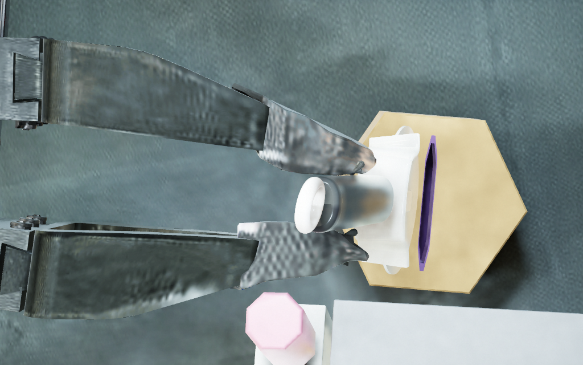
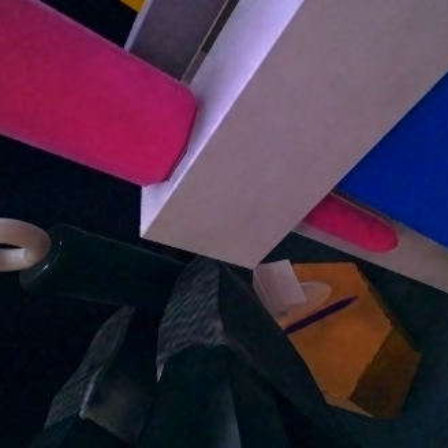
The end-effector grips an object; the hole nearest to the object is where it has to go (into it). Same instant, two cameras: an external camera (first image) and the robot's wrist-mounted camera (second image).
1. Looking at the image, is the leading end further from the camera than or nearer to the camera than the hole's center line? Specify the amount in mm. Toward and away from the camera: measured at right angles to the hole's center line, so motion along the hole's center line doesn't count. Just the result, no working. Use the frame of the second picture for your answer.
3.1 mm nearer

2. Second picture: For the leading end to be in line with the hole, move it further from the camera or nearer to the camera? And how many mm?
3.1 mm further

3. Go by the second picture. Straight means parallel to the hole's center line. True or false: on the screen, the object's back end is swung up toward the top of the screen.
False

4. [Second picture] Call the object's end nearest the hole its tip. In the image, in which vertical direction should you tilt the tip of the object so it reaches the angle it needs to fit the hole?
Down

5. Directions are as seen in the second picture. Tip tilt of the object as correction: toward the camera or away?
As correction, the tip should be tilted 15° toward the camera.

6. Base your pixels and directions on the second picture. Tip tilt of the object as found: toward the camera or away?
As found, the tip is tilted 15° away from the camera.

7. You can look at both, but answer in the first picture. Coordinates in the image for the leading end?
(416, 198)

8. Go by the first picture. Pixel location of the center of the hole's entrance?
(427, 203)

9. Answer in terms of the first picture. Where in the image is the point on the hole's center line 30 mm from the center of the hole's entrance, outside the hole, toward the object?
(436, 211)

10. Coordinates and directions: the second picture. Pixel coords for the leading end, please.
(299, 317)

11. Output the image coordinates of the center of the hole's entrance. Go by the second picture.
(315, 317)

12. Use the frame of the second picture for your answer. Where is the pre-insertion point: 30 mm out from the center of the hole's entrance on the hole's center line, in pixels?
(280, 286)

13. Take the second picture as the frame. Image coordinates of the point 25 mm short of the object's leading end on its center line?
(271, 310)

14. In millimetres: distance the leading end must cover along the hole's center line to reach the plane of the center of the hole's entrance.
13.8 mm

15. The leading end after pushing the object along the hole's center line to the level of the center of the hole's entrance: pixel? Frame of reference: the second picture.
(315, 329)

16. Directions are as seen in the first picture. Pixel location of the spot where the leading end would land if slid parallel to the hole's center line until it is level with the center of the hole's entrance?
(412, 195)
